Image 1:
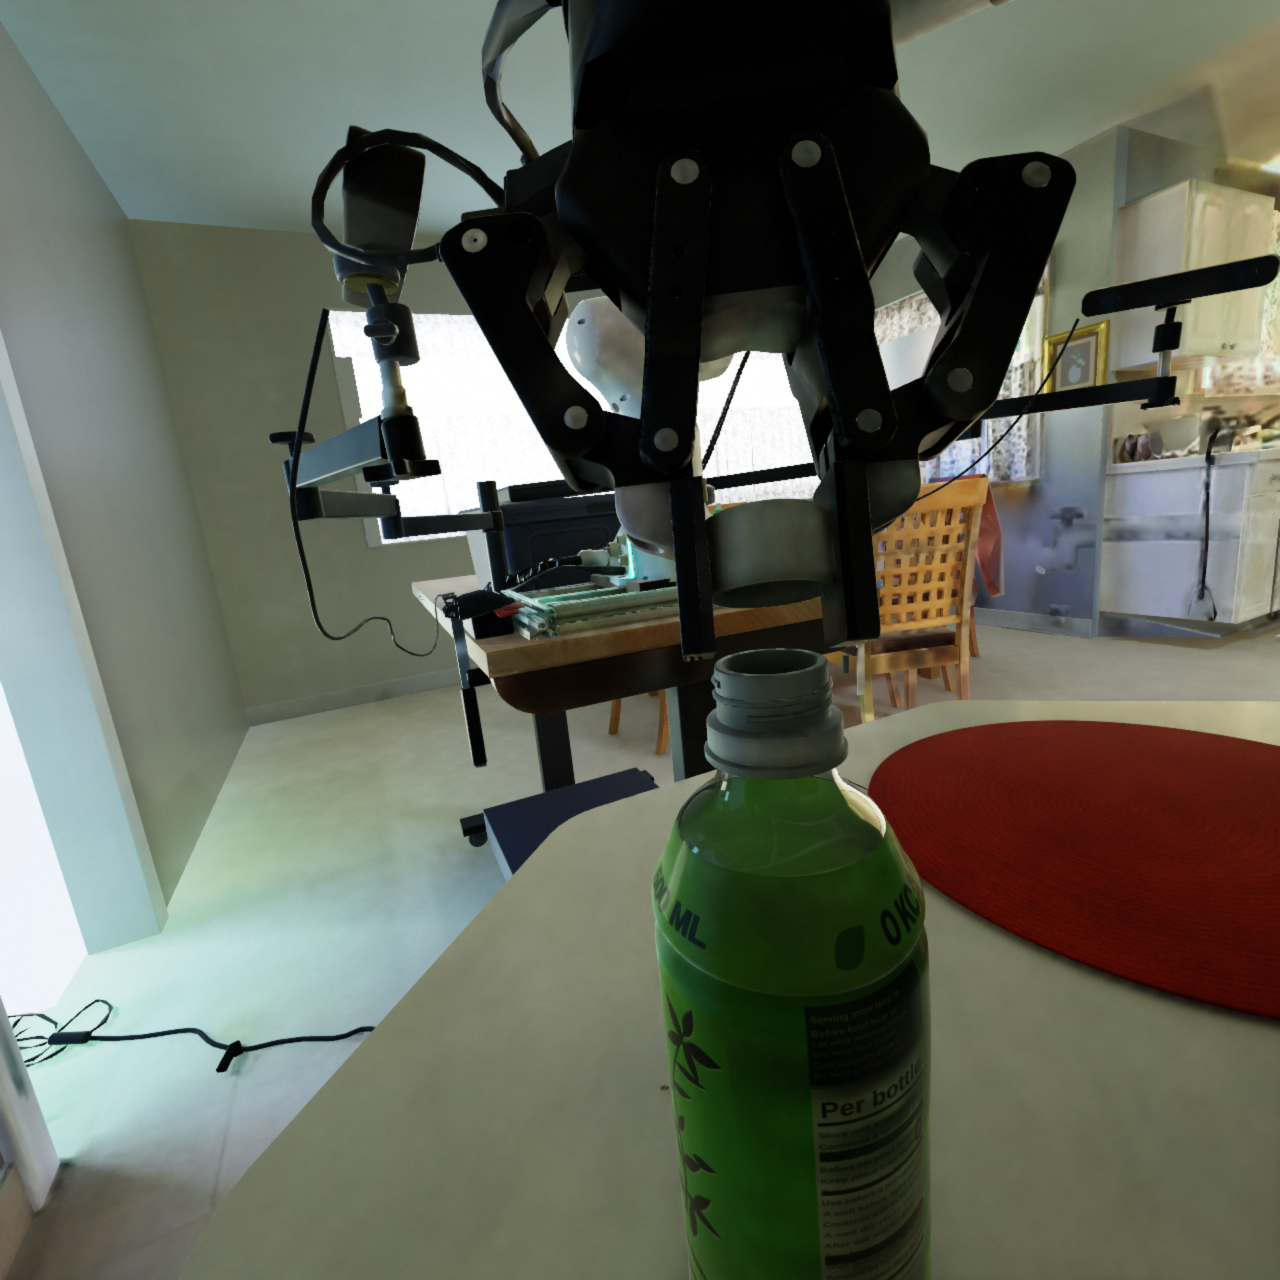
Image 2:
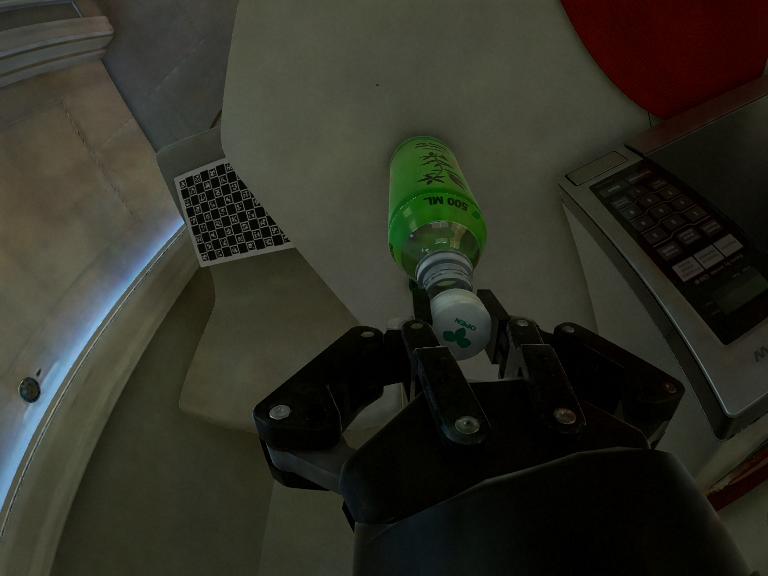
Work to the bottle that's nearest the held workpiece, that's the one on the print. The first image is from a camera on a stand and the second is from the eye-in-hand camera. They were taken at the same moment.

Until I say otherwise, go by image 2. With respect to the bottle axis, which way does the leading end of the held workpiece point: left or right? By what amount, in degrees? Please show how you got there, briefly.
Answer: Leading end at x=454, y=317
10 mm back along its center line: x=457, y=325
If it were straight, that would be at x=456, y=332
The difference has a component of 2.0 px right
At about 2.18 px/mm, that's 2.0 / 2.18 = 0.9 mm
Its back end leans asin(0.9 / 10) = 5° that way, so its leading end points left
=> 5° left

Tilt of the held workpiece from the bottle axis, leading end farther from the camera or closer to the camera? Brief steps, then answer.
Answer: If it were straight, the held workpiece would be seen about 45° from end-on
It's seen about 25° from end-on
Its back end leans 45 - 25 = 20° closer to the camera, so its leading end points farther from the camera
=> Farther
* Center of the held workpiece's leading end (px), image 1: x=770, y=595
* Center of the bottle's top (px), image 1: x=769, y=661
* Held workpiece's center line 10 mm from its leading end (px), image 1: x=765, y=552
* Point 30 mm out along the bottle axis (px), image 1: x=761, y=527
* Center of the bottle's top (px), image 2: x=448, y=297
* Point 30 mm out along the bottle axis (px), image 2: x=456, y=340
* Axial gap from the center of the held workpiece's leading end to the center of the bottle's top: 15.0 mm
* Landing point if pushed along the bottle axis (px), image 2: x=450, y=296
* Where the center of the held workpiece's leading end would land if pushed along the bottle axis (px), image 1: x=773, y=660
